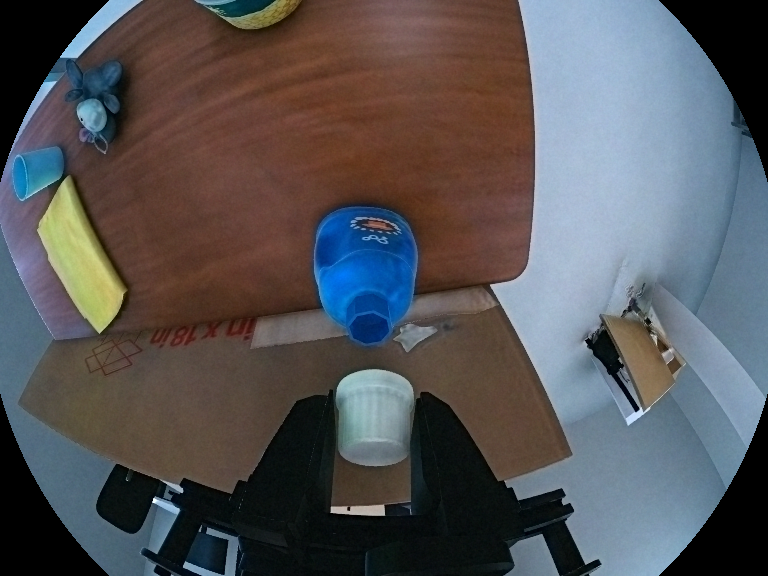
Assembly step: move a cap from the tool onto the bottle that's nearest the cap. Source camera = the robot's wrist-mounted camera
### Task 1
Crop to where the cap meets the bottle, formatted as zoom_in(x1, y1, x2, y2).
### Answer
zoom_in(250, 250, 500, 500)
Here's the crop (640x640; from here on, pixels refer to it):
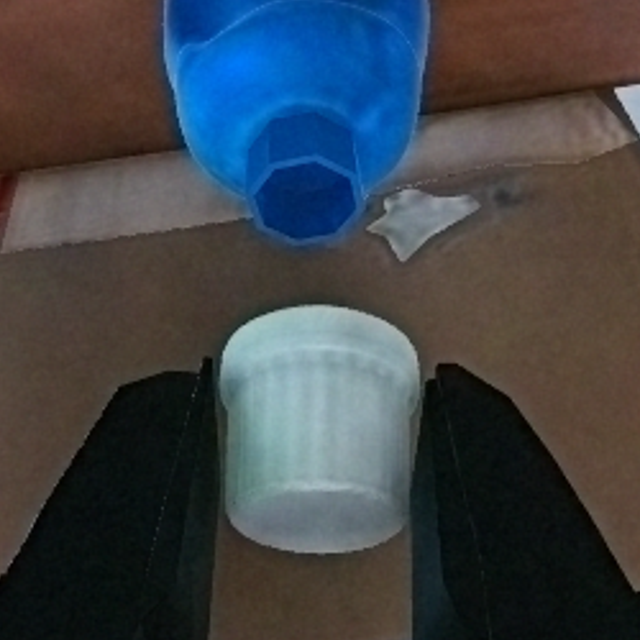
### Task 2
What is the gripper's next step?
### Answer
Tilt the cap's tail end 4° right, pivoting on its leading end. Shift the cap 0.8 mm left. Then guide it straight on.
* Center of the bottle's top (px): (306, 202)
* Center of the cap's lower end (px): (320, 363)
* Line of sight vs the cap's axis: 54°
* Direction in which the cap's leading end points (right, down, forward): [-0.01, -0.53, 0.85]
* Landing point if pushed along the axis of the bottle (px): (310, 199)
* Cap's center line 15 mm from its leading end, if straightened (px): (326, 460)
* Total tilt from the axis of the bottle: 4°
